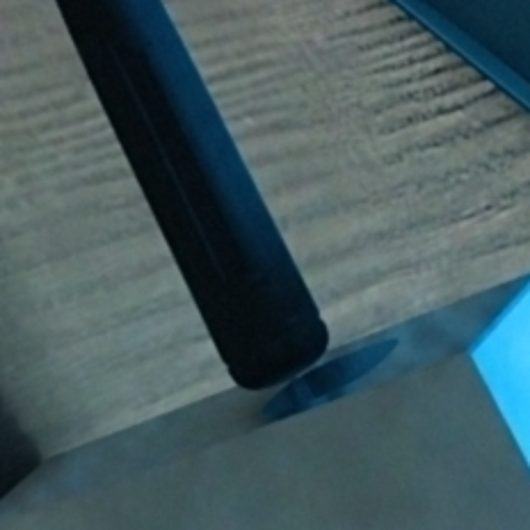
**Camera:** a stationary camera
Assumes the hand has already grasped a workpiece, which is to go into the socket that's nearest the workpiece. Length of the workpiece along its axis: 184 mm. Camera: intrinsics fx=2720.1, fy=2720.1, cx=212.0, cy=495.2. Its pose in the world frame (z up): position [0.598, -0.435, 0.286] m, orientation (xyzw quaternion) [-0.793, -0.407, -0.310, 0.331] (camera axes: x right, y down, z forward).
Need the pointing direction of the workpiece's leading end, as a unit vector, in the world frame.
[0.94, -0.31, 0.16]
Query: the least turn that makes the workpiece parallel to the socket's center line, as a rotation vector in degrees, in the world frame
[0, 9, 18]
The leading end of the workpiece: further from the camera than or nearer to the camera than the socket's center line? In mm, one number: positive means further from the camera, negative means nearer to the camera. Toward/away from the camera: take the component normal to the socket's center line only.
3.3
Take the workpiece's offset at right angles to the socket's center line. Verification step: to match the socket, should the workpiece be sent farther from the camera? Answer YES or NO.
NO
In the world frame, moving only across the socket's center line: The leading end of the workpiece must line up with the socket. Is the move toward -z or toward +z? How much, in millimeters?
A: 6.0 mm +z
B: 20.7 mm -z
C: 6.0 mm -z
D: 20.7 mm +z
A
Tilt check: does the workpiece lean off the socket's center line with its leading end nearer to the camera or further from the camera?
Nearer
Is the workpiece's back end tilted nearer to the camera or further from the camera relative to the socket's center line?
Further
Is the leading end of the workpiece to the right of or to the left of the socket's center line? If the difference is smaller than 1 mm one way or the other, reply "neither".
Left
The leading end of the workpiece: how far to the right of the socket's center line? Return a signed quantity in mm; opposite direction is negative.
-5.0
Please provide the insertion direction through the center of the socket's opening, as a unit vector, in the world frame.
[1.00, 0.00, 0.00]
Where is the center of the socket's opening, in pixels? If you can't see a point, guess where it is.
(329, 376)
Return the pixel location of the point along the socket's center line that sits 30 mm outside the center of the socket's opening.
(232, 197)
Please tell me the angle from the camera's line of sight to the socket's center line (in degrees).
78
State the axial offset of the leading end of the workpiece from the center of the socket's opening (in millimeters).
2.1
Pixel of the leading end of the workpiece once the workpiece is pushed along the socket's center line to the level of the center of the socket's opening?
(297, 389)
